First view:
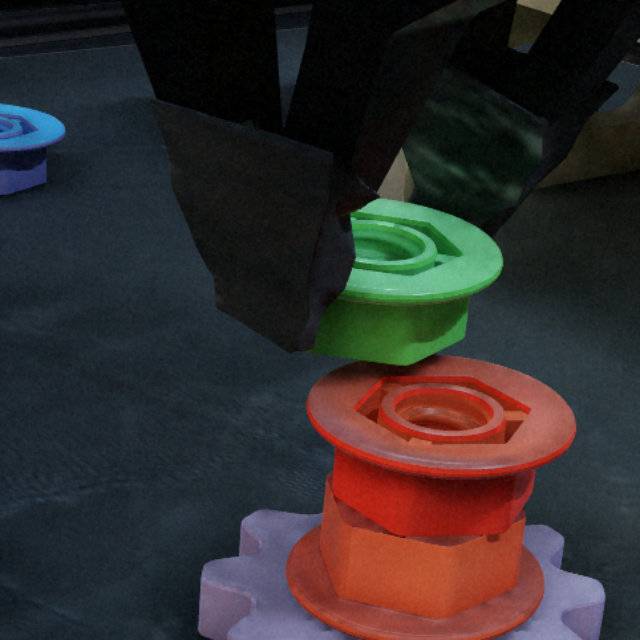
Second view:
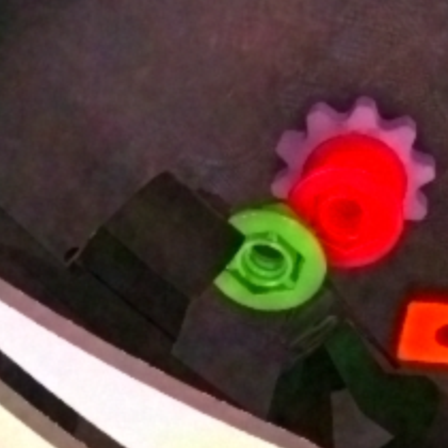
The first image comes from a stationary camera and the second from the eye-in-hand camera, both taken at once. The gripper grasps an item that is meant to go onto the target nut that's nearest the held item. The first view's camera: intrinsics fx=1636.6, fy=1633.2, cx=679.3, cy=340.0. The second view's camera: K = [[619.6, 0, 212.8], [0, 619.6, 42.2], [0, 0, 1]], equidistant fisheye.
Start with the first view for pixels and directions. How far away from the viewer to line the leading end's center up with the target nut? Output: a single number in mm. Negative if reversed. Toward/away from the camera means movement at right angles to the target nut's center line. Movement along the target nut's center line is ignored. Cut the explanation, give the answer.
-18.7
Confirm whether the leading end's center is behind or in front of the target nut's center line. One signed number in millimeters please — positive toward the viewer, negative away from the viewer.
-18.7
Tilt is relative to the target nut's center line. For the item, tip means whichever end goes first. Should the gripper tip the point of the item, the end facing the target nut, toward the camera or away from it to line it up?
Toward the camera
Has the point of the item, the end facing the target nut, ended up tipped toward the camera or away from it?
Away from it
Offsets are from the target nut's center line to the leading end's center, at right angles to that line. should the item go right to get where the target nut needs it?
yes
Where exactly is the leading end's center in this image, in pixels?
(368,324)
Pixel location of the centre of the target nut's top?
(444,404)
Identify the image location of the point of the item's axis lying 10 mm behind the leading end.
(375,258)
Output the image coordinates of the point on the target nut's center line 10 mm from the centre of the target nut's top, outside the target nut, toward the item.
(452,333)
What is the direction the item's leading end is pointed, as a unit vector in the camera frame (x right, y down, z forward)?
[-0.17, 0.90, 0.40]
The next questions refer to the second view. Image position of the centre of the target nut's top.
(342,219)
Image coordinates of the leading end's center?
(271,240)
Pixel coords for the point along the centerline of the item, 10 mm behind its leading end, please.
(265,259)
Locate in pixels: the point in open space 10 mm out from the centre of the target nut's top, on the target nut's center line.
(338,238)
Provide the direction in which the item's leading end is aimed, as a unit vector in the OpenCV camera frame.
[0.26, -0.26, 0.93]
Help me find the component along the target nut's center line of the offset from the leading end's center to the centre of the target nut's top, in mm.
2.5 mm
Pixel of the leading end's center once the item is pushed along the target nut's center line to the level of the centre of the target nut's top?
(273,235)
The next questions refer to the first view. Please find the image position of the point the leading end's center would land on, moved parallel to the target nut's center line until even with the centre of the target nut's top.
(366,340)
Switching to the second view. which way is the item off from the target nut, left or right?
left
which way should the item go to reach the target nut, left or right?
right
